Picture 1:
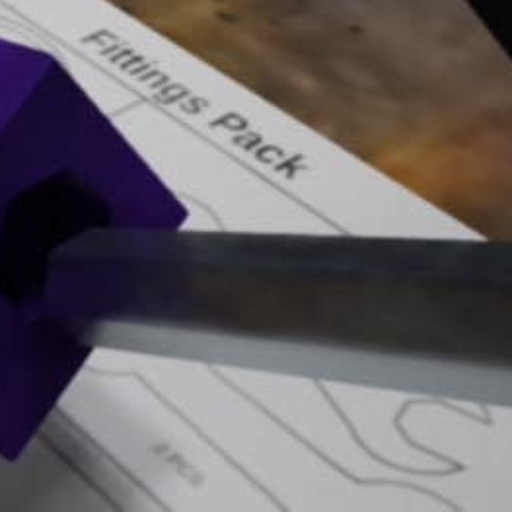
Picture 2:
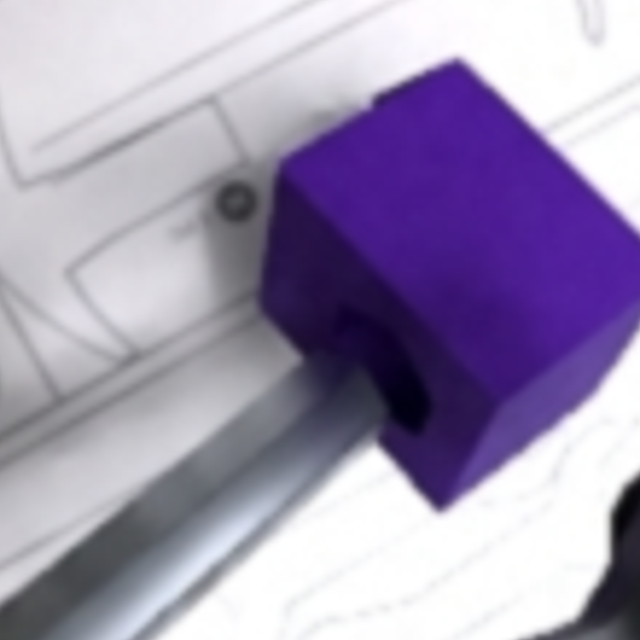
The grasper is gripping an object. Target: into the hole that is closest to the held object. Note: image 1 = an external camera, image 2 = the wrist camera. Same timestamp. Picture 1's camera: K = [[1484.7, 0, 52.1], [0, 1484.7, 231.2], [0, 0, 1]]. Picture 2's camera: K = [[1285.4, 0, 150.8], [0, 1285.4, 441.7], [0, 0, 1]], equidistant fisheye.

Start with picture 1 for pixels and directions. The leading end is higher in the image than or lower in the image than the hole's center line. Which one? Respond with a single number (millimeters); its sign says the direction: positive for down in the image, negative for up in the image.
+3.5

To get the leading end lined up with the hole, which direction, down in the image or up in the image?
Up

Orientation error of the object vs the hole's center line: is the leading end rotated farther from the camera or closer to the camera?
Farther

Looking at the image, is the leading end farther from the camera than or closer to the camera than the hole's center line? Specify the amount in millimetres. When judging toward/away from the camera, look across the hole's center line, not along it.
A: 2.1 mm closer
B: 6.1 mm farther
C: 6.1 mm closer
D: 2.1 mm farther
B

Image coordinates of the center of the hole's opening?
(52, 244)

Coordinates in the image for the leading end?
(87, 286)

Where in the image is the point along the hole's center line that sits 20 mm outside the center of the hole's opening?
(138, 283)

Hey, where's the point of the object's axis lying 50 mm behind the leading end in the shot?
(321, 307)

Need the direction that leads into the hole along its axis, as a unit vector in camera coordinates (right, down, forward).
[-0.62, -0.27, 0.74]

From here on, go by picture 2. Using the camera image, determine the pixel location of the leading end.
(345, 396)

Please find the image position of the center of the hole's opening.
(381, 370)

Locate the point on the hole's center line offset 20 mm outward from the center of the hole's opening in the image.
(282, 438)

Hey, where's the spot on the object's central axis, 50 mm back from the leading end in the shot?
(129, 581)

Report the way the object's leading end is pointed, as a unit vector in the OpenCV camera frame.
[0.69, -0.54, 0.49]

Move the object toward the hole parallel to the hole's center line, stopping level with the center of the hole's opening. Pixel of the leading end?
(367, 381)

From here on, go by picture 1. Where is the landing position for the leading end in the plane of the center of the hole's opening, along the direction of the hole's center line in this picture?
(68, 277)

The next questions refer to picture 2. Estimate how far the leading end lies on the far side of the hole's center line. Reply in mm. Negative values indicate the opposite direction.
+7.0

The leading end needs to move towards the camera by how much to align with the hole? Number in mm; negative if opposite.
+7.0

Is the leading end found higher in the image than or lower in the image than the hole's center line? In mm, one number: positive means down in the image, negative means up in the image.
+0.2
